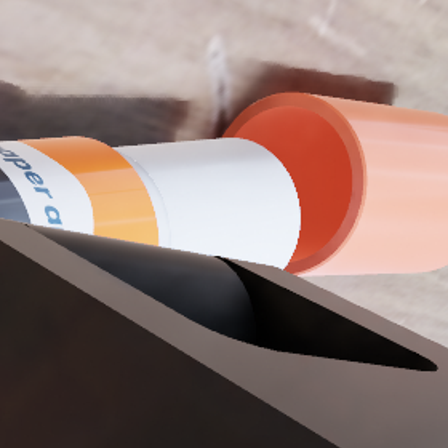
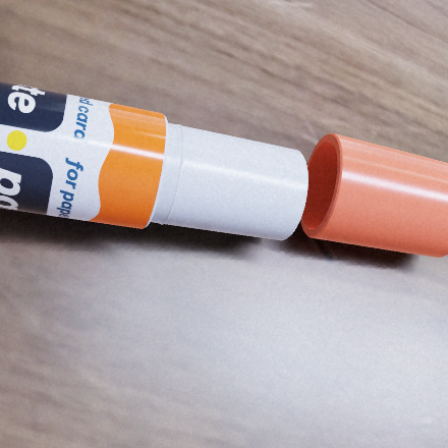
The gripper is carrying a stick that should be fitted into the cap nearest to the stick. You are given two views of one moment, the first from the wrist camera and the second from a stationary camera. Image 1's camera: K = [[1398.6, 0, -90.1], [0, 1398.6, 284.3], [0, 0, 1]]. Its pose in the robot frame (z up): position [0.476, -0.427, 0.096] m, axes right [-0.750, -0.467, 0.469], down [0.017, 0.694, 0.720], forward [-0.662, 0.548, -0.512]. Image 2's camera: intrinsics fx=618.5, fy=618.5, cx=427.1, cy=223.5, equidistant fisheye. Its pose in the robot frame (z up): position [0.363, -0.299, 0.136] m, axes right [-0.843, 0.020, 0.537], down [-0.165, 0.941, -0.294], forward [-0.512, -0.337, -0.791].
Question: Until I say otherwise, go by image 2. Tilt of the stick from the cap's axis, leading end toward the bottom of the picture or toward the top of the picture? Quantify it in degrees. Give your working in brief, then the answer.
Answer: Leading end at [288, 195]
50 mm back along its center line: [66, 156]
If it were straight, that would be at [66, 151]
The difference has a component of 3.8 px toward the bottom of the picture
At about 5.0 px/mm, that's 3.8 / 5.0 = 0.8 mm
Its rear end leans asin(0.8 / 50) = 1° that way, so its leading end points toward the top of the picture
Answer: Up, 1°
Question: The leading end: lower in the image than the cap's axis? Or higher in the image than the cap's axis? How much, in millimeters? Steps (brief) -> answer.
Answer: Leading end at [288, 195], cap at [318, 184]
Gap along the axis ≈ 7.9 mm
Pushed straight in, it lands at [320, 201]
Its miss has a component of 15.9 px toward the bottom of the picture
Scale that way ≈ 4.31 px/mm
Offset = 15.9 / 4.31 = 3.7 mm
Answer: Lower, 3.7 mm
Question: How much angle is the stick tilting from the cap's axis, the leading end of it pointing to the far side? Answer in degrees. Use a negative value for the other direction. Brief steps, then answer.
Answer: If it were straight, the stick would be seen about 73° from end-on
It's seen about 67° from end-on
Its rear end leans 73 - 67 = 6° to the near side, so its leading end points to the far side
Answer: 6
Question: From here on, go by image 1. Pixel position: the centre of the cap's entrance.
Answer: [282, 184]
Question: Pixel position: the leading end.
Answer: [233, 215]
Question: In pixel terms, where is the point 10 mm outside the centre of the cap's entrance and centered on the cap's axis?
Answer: [238, 182]
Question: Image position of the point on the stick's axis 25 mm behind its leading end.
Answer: [114, 232]
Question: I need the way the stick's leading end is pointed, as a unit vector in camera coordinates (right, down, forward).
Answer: [0.73, -0.12, 0.67]
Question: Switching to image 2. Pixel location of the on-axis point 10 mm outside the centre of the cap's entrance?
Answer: [278, 176]
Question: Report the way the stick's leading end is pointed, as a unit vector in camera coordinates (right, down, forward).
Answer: [0.79, 0.14, 0.60]
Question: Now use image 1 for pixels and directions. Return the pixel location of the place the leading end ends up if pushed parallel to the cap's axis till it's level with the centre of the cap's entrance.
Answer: [267, 216]
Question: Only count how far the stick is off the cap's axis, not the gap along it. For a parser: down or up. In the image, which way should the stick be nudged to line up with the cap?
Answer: up
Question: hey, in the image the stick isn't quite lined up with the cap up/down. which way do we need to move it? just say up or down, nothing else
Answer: up
